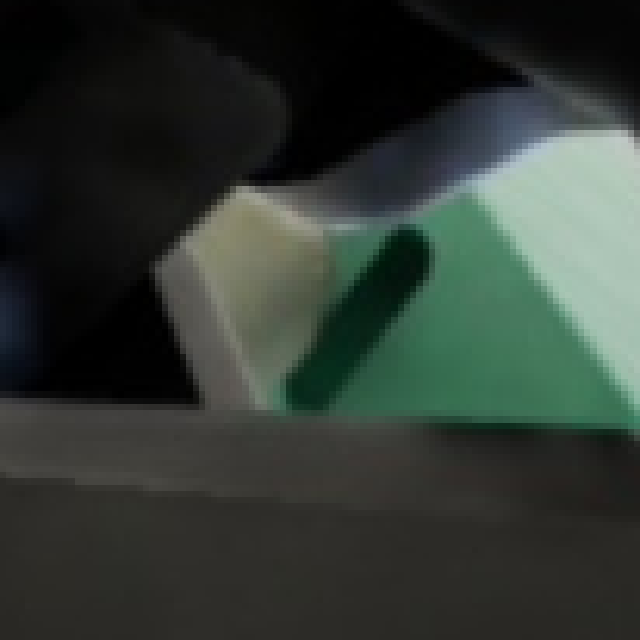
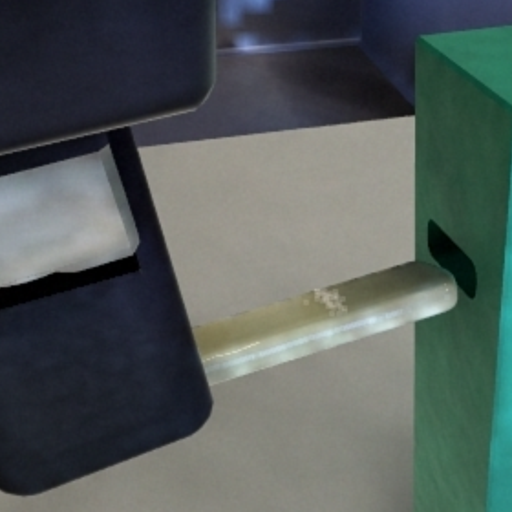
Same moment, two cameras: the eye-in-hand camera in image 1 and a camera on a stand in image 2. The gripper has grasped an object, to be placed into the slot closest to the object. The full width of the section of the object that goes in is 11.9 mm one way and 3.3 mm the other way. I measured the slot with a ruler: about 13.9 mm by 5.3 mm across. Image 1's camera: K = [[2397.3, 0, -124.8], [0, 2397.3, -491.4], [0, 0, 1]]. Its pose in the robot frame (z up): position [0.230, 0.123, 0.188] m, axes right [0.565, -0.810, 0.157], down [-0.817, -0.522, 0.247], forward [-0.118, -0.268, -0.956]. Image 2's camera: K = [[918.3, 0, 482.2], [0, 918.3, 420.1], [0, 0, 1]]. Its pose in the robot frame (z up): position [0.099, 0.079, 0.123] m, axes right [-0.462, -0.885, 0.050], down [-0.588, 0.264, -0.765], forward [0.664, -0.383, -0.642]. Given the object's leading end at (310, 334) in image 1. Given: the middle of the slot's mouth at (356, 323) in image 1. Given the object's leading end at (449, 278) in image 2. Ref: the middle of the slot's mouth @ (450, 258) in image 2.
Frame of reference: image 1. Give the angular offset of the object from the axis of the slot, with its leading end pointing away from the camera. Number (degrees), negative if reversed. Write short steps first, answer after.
If it were straight, the object would be seen about 56° from end-on
It's seen about 61° from end-on
Its rear end leans 61 - 56 = 5° away from the camera, so its leading end points towards the camera
=> -5

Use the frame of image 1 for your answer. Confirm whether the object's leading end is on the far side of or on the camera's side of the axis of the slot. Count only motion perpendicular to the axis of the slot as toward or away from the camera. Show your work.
Image 1: leading end at (310, 334), slot at (356, 323)
Image 2: leading end at (449, 278), slot at (450, 258)
Let g be the gap along the axis, d the offset away from image 1's camera, and s the offset downward in image 1
s ≈ 2.0 mm
In image 1 it looks 2.1 mm out along the axis: 0.82 g + 0.57 d = 2.1
In image 2 it looks 2.3 mm across the axis (down is positive): 0.97 d + 0.24 s = 2.3
Solving: g = 1.3 mm, d = 1.9 mm
=> far side

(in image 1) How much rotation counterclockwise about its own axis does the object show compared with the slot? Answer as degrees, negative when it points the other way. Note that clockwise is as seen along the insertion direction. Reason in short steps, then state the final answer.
Across its leading end, its midline runs from (270, 406) to (351, 262)
Matched to the slot, that would run from (264, 398) to (357, 270)
So it's rolled about 12° counterclockwise
=> 12

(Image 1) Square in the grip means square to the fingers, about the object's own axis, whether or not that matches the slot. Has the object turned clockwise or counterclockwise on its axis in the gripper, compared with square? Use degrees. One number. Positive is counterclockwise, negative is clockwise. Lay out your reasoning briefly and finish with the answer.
Across its leading end, its midline runs from (270, 406) to (351, 262)
Square in the fingers, that would run from (264, 397) to (357, 270)
So it's rolled about 13° counterclockwise
=> 13
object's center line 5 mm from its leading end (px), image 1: (245, 297)
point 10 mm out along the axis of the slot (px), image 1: (231, 251)
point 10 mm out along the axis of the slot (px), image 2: (376, 274)
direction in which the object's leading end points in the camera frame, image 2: [0.87, -0.33, 0.36]
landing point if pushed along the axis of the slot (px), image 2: (459, 275)
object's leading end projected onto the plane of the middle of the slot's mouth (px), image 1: (327, 343)
